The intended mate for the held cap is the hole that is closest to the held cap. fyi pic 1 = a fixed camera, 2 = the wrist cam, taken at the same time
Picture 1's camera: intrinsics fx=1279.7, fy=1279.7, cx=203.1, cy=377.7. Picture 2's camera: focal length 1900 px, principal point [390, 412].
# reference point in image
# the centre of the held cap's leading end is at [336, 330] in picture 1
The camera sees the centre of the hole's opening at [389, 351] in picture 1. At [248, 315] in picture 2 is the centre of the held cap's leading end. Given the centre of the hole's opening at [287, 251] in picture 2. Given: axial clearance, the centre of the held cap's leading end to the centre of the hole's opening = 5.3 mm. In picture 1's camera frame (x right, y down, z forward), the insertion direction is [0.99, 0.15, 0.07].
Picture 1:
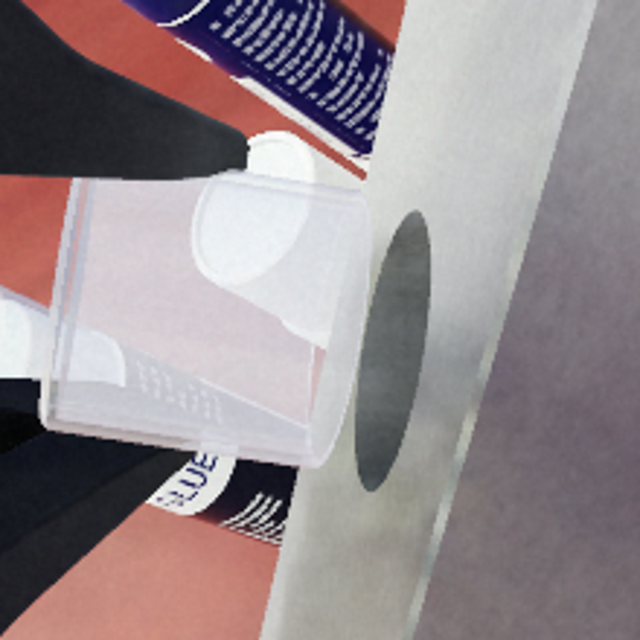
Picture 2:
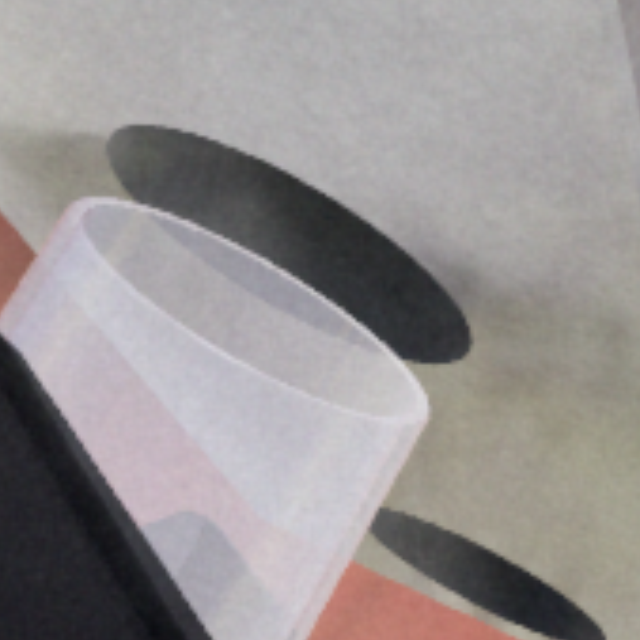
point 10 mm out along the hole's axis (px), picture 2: [207, 386]
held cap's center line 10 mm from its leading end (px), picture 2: [165, 456]
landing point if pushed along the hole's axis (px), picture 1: [394, 339]

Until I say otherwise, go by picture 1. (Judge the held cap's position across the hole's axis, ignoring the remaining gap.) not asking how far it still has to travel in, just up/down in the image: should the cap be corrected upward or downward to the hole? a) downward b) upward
a

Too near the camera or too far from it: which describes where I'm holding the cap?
Too near the camera.

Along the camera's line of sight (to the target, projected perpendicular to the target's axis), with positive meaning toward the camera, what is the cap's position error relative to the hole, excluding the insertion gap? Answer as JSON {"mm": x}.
{"mm": 1}

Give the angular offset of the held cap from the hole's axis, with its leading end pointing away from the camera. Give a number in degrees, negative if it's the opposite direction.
0
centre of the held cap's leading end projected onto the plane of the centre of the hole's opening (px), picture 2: [291, 243]
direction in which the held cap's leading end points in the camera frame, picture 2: [0.47, -0.85, 0.24]
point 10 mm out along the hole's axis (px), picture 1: [281, 333]
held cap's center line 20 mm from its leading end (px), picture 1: [115, 295]

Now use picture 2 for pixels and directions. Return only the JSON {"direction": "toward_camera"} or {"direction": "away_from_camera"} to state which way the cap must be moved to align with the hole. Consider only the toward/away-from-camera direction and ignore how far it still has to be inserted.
{"direction": "away_from_camera"}

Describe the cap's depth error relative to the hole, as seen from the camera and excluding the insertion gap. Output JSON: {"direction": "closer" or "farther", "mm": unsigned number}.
{"direction": "closer", "mm": 2}
